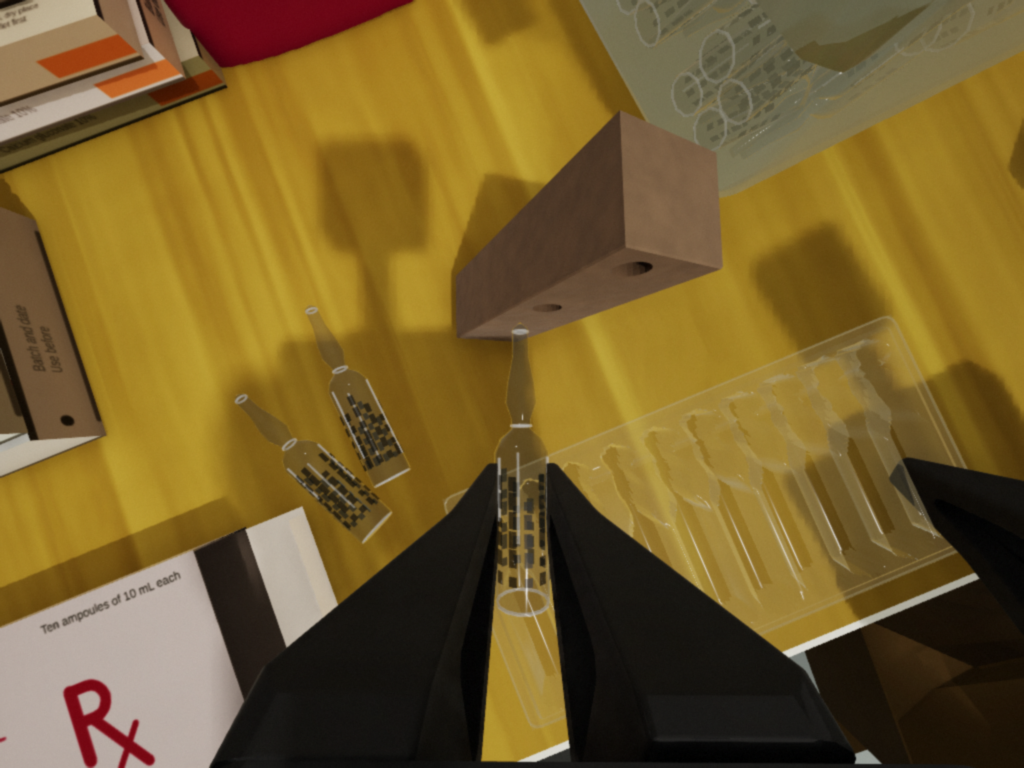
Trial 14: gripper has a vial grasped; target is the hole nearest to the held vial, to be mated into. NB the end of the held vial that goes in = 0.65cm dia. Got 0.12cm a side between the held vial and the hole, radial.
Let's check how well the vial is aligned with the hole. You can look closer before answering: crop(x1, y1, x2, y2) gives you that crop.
crop(450, 270, 600, 420)
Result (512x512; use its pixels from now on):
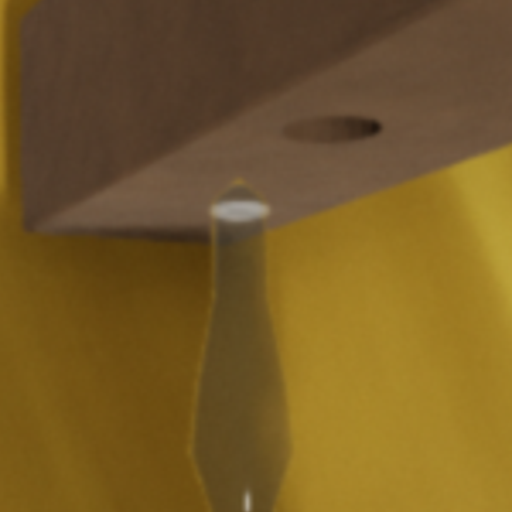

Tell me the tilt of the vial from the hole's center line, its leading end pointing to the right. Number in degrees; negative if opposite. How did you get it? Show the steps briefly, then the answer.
Leading end at (239, 178)
20 mm back along its center line: (241, 397)
If it were straight, that would be at (244, 397)
The difference has a component of 2.9 px to the left
At about 11.09 px/mm, that's 2.9 / 11.09 = 0.3 mm
Its back end leans asin(0.3 / 20) = 1° that way, so its leading end points to the right
Answer: 1

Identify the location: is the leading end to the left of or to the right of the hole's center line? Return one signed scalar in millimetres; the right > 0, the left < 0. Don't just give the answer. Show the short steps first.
Leading end at (239, 178), hole at (330, 130)
Gap along the axis ≈ 2.9 mm
Pushed straight in, it lands at (238, 147)
Its miss has a component of 92.6 px to the left
Scale that way ≈ 11.22 px/mm
Offset = 92.6 / 11.22 = 8.3 mm
Answer: -8.3

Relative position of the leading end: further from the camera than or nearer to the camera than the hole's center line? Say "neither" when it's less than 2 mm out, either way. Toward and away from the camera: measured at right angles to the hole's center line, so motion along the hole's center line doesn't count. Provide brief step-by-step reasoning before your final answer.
Leading end at (239, 178), hole at (330, 130)
Gap along the axis ≈ 2.9 mm
Pushed straight in, it lands at (238, 147)
Its miss has a component of 13.1 px further from the camera
Scale that way ≈ 2.85 px/mm
Offset = 13.1 / 2.85 = 4.6 mm
Answer: Further
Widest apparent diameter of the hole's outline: 101 px
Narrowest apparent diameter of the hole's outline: 26 px
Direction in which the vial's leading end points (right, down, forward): [-0.01, -1.00, 0.07]
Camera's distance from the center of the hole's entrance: 11.4 cm
